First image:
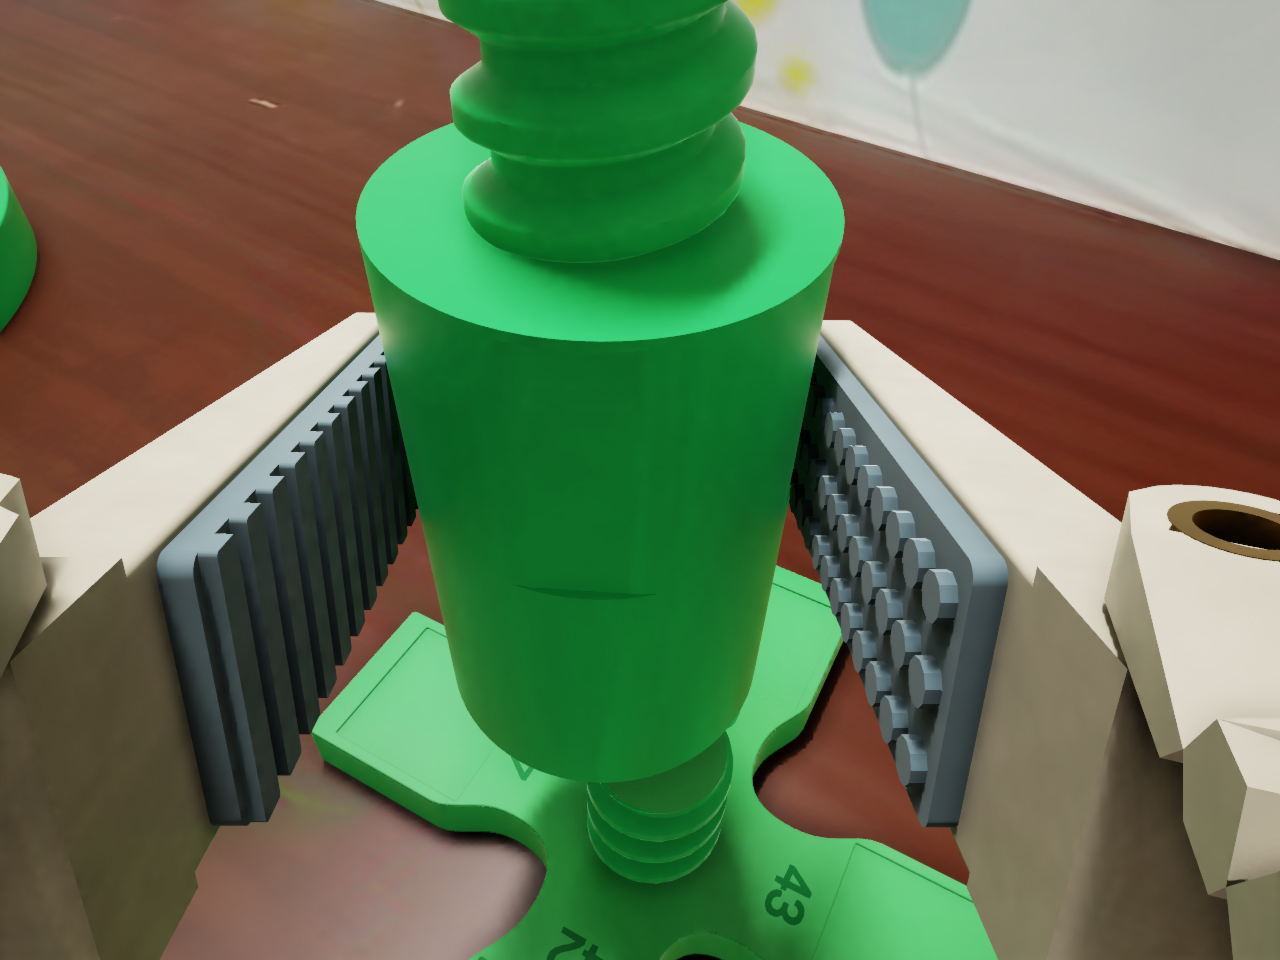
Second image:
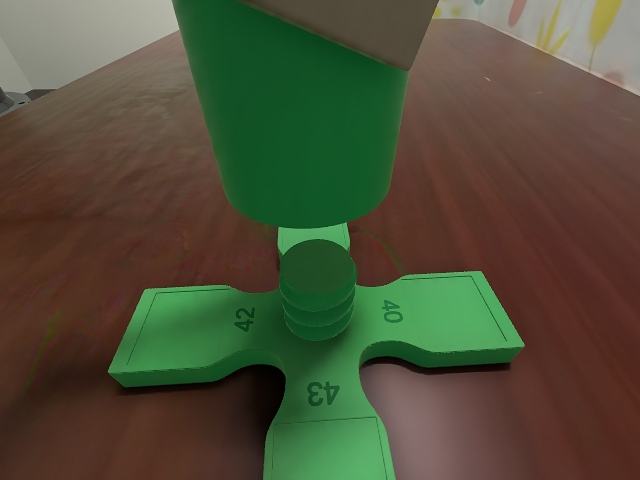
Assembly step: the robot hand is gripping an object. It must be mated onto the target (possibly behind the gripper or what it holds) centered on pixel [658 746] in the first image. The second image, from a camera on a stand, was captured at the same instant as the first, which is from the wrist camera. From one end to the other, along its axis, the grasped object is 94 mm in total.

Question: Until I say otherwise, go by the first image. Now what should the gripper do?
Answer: Shift the object 8.5 mm right and 2.4 mm towards the camera. Then slide it straight on.
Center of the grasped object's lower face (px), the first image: (605, 641)
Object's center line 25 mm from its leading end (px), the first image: (604, 520)
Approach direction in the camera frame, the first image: [-0.03, 0.71, 0.71]
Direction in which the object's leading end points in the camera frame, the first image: [-0.02, 0.71, 0.71]
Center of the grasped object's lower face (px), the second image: (307, 175)
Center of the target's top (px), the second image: (317, 263)
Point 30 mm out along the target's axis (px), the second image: (314, 174)
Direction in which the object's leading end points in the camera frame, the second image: [0.01, 0.73, 0.68]
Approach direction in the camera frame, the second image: [0.01, 0.73, 0.69]
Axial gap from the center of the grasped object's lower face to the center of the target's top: 24.5 mm
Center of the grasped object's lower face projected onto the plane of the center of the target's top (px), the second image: (310, 243)
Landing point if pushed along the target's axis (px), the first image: (605, 730)
